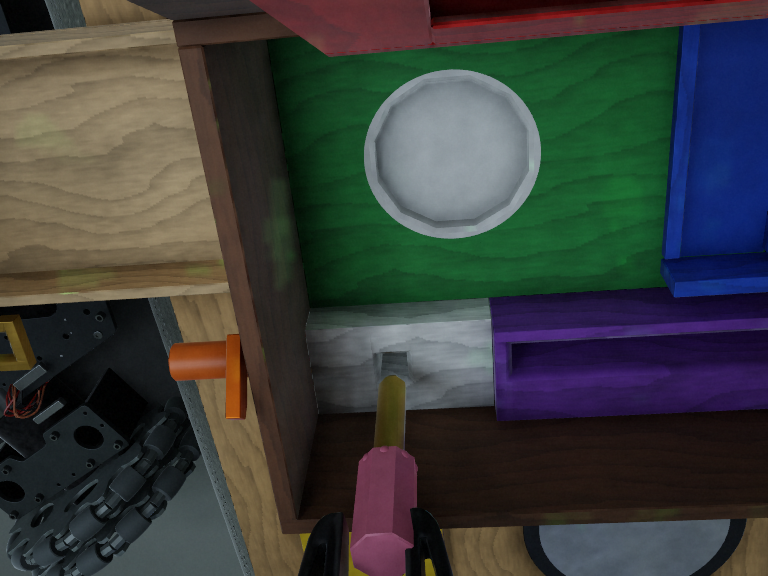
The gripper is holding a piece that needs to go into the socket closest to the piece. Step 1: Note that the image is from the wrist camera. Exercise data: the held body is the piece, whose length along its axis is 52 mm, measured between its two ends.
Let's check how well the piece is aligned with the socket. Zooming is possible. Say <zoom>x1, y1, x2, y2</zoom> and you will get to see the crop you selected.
<zoom>290, 290, 490, 490</zoom>
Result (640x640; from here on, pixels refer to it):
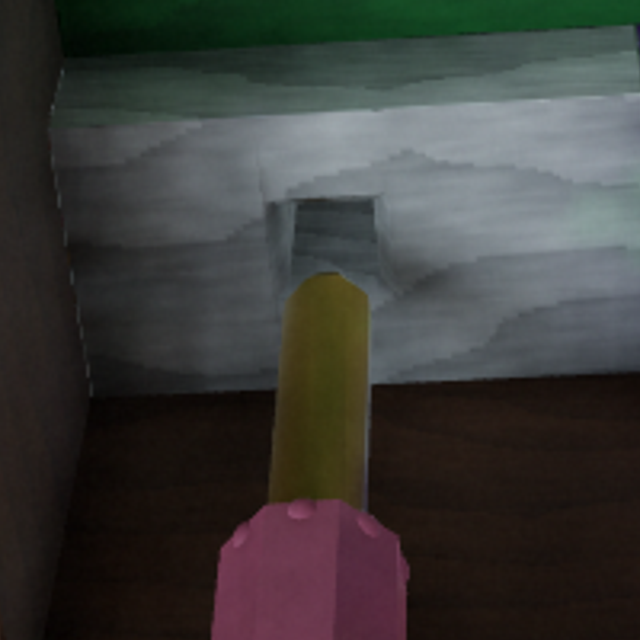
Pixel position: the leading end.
[329, 287]
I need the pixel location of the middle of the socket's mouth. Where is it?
[330, 249]
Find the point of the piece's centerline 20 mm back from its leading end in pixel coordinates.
[319, 469]
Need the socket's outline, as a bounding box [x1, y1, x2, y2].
[270, 200, 389, 296]
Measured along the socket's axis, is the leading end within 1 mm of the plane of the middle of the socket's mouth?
no
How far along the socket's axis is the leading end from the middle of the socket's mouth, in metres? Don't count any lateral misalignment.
0.0083 m
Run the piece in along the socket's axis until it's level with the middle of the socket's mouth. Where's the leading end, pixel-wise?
[333, 223]
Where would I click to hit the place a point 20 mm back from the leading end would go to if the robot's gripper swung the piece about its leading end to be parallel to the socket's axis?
[317, 466]
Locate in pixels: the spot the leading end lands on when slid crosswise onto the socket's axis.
[325, 314]
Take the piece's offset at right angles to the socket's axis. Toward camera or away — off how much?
2.3 mm toward the camera.
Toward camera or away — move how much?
2.3 mm away from the camera.
